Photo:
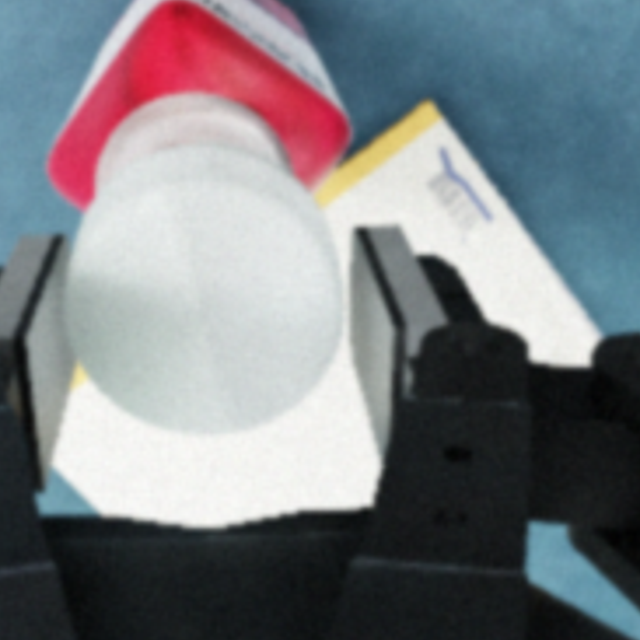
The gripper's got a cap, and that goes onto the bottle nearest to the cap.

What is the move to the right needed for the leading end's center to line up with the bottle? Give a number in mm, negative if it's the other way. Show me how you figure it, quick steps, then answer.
Leading end at (206, 267), bottle at (194, 225)
Gap along the axis ≈ 30.6 mm
Pushed straight on, it lands at (205, 202)
Its miss has a component of 11.2 px to the right
Scale that way ≈ 5.45 px/mm
Offset = 11.2 / 5.45 = 2.1 mm
So: -2.1
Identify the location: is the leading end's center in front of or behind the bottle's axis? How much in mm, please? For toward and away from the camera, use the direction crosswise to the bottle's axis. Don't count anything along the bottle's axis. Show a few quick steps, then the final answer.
Leading end at (206, 267), bottle at (194, 225)
Gap along the axis ≈ 30.6 mm
Pushed straight on, it lands at (205, 202)
Its miss has a component of 23.7 px toward the viewer
Scale that way ≈ 5.1 px/mm
Offset = 23.7 / 5.1 = 4.6 mm
So: 4.6 mm in front
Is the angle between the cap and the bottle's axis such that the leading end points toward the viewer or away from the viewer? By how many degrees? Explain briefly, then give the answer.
Leading end at (206, 267)
10 mm back along its center line: (205, 293)
If it were straight, that would be at (206, 294)
The difference has a component of 0.4 px toward the viewer
At about 6.16 px/mm, that's 0.4 / 6.16 = 0.1 mm
Its rear end leans asin(0.1 / 10) = 1° that way, so its leading end points away from the viewer
So: 1° away
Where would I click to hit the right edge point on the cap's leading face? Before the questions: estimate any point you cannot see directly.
(337, 268)
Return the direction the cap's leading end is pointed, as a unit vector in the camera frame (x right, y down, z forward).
[0.00, -0.23, 0.97]
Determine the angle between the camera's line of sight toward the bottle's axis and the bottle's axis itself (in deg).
21
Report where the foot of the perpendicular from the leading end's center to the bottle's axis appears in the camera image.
(192, 294)
